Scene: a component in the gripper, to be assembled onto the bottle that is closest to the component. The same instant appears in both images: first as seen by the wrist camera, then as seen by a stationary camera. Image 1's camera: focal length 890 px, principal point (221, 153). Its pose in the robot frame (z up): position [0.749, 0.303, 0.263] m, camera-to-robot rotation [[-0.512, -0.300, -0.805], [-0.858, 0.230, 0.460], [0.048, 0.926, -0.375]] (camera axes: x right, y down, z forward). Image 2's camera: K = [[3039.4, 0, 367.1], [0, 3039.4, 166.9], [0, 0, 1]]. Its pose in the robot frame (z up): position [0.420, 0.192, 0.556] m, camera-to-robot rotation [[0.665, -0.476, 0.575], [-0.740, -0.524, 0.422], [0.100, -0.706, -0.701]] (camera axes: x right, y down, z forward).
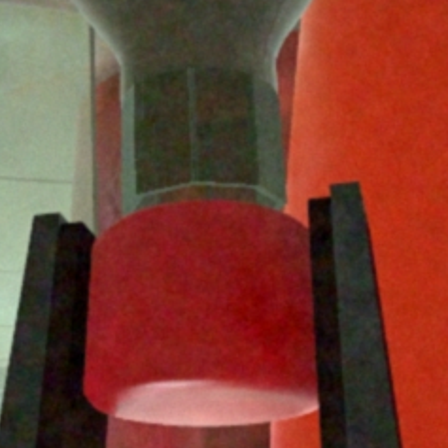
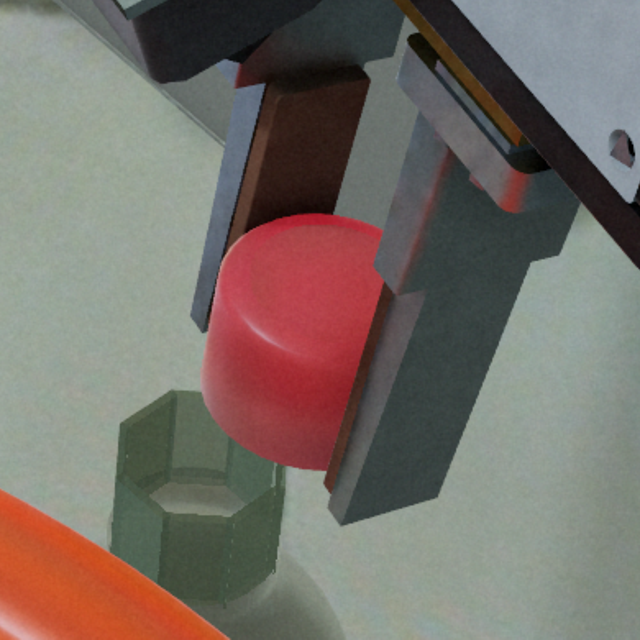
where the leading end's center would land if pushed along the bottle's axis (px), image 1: (205, 176)
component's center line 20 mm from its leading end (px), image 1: (208, 386)
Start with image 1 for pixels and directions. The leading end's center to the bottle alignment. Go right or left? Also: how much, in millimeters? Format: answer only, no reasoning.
left, 0.3 mm
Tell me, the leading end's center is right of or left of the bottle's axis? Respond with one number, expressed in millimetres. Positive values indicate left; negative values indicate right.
-0.3
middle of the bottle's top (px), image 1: (204, 209)
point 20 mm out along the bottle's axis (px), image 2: (211, 363)
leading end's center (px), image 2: (307, 398)
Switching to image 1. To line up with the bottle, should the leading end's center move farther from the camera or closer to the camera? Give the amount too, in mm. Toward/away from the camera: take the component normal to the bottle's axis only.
farther, 14.9 mm
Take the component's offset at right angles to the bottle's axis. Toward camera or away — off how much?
14.9 mm toward the camera.
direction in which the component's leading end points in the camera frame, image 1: [-0.01, -0.89, 0.45]
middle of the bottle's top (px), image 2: (202, 456)
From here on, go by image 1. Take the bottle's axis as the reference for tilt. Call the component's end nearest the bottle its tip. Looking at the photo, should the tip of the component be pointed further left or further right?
It should be pointed further left.
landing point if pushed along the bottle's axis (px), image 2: (302, 440)
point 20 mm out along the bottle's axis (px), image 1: (209, 336)
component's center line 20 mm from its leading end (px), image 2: (329, 298)
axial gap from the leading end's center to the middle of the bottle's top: 9.4 mm
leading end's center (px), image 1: (207, 239)
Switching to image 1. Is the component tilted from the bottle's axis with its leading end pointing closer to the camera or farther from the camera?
farther
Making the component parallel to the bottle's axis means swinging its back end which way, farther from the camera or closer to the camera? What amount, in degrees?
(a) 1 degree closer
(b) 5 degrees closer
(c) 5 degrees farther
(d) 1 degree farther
c
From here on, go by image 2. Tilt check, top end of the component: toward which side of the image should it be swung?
Left
